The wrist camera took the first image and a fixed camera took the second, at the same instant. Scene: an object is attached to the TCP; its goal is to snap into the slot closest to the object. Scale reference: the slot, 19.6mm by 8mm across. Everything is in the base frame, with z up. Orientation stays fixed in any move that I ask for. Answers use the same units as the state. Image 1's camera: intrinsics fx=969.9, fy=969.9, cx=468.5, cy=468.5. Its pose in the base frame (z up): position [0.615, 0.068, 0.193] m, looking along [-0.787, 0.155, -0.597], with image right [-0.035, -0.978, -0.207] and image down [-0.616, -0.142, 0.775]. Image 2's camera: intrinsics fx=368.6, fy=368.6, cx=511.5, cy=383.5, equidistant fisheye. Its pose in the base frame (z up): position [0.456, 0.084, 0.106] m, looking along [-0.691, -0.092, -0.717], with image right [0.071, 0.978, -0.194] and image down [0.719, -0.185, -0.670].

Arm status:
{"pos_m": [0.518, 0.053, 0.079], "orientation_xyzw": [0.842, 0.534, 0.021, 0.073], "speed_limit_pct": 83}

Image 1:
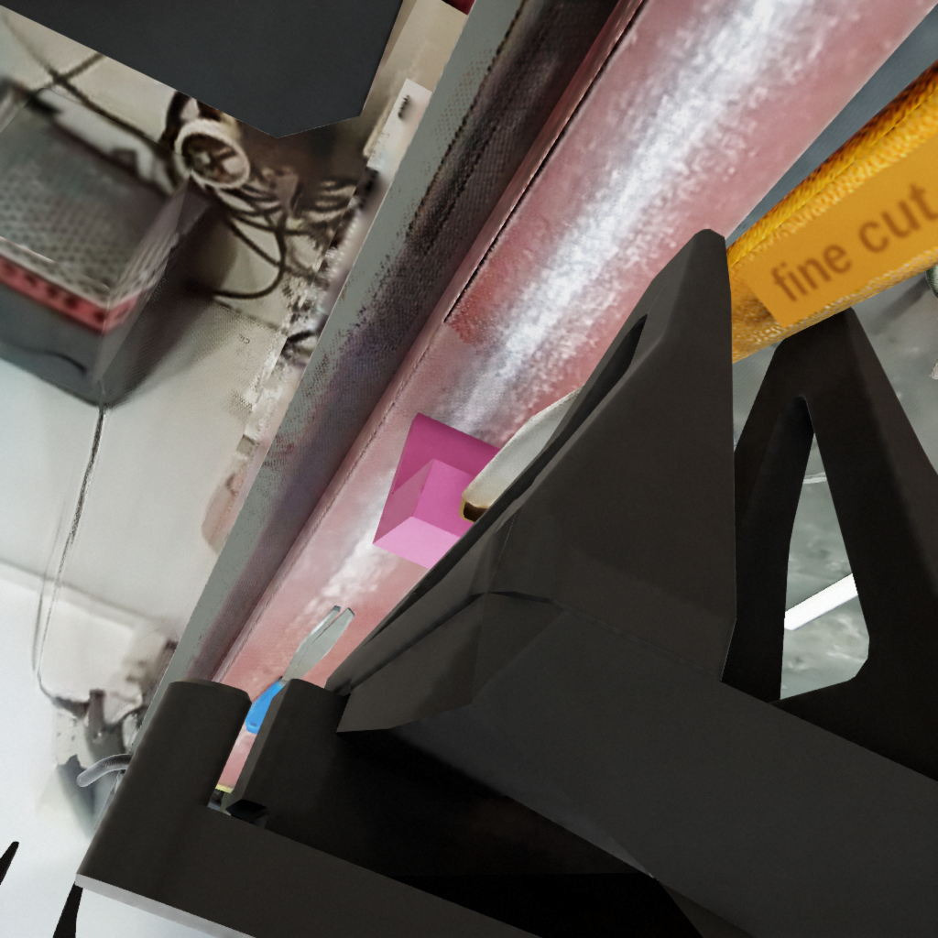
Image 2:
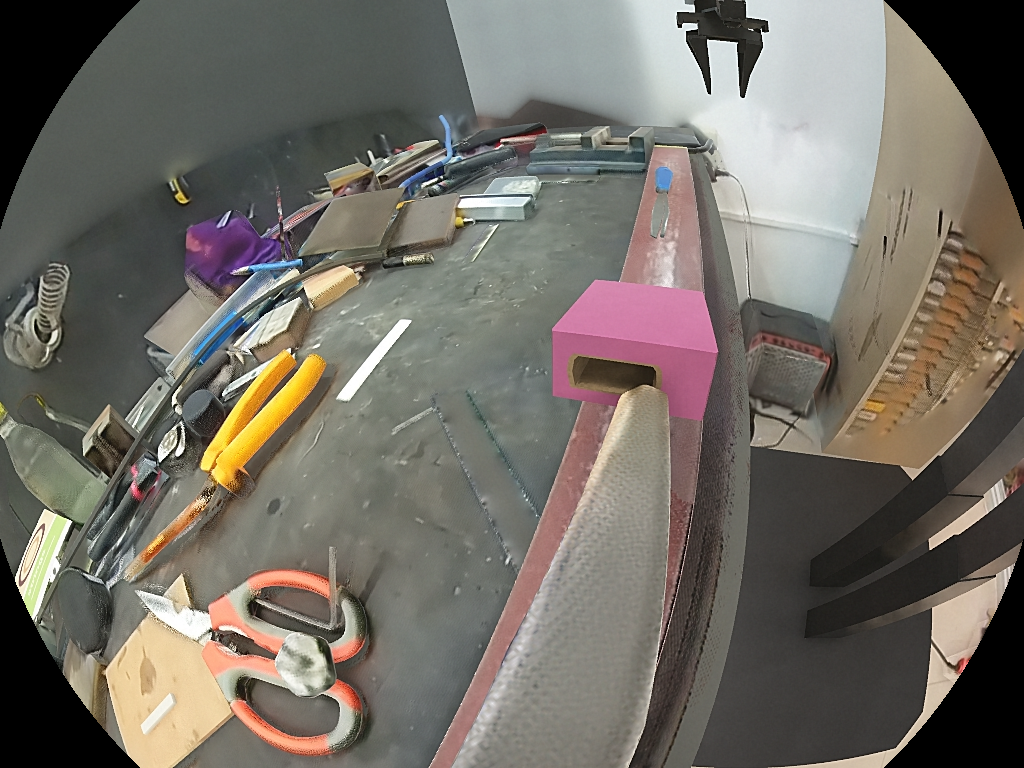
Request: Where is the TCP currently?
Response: [0.518, 0.053, 0.079]
